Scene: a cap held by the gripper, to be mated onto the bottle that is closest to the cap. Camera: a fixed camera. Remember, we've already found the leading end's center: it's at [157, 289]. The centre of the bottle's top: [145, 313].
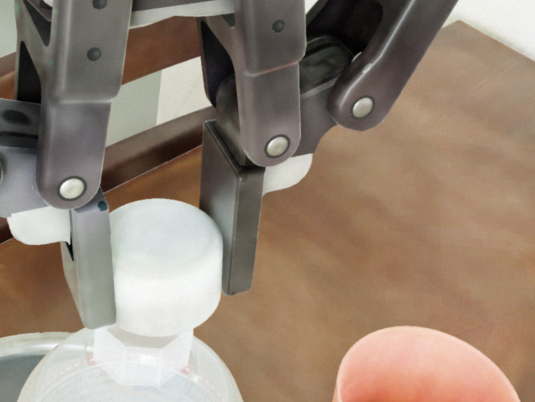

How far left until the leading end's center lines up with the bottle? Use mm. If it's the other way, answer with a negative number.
2

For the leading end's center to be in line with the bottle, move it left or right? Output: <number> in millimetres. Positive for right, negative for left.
-2

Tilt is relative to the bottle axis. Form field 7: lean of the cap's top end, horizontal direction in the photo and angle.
Left, 4.8°

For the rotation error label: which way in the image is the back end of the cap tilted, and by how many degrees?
Left, 4.8°

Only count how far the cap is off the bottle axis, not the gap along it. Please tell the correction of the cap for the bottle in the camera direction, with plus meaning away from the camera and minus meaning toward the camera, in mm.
-4 mm

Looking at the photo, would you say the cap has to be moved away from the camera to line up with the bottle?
No

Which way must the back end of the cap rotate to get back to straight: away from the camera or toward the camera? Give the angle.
Toward the camera, 2.6°

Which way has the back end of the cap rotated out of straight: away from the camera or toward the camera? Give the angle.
Away from the camera, 2.6°

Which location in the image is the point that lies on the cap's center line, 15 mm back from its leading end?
[158, 242]

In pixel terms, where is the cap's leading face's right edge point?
[221, 293]

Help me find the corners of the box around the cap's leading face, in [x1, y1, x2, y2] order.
[94, 247, 220, 337]

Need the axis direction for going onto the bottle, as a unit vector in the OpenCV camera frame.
[-0.14, 0.72, 0.68]

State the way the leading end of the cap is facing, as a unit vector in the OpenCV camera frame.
[-0.05, 0.76, 0.65]

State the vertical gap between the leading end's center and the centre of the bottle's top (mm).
5 mm

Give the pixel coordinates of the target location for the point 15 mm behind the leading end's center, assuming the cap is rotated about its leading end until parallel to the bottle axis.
[163, 245]

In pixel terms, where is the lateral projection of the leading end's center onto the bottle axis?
[146, 301]

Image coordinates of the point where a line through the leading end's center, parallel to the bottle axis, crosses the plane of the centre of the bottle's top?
[156, 302]
